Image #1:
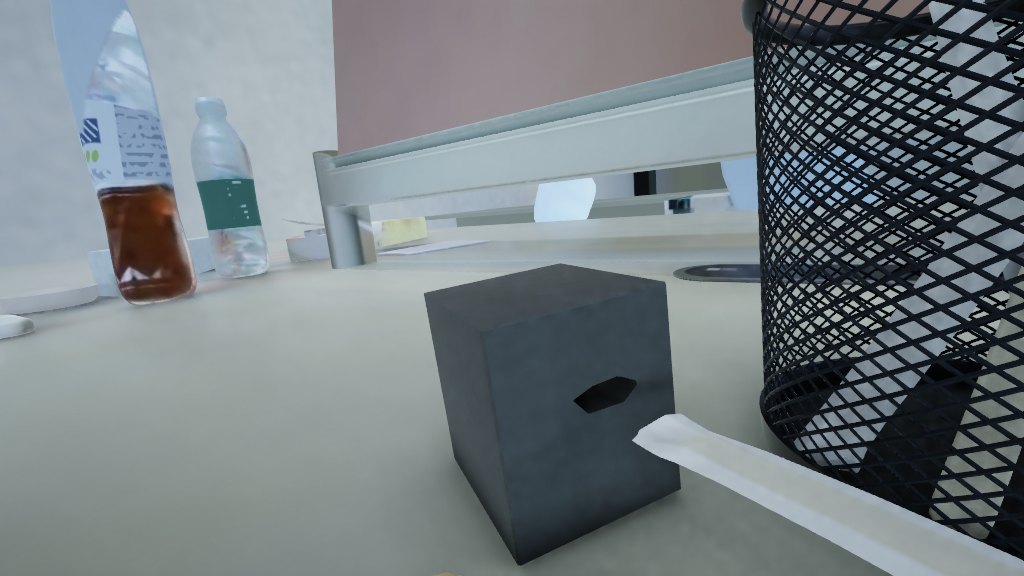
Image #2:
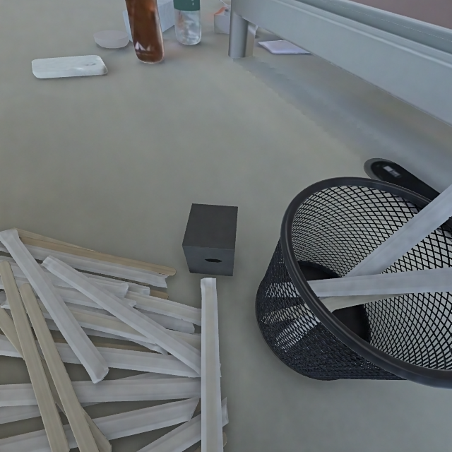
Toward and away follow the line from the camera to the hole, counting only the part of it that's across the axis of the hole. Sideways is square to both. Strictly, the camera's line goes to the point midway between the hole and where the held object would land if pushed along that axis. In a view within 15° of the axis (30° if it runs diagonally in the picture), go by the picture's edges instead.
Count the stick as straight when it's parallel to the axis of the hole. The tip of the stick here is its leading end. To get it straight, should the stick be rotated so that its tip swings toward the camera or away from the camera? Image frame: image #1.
Away from the camera
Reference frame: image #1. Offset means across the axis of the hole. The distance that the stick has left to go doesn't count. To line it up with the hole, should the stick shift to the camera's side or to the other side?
the other side
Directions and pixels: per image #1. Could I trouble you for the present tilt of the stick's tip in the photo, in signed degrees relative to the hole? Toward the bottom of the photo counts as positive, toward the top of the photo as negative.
+5°
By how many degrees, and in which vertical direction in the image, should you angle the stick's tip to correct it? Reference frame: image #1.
5° up
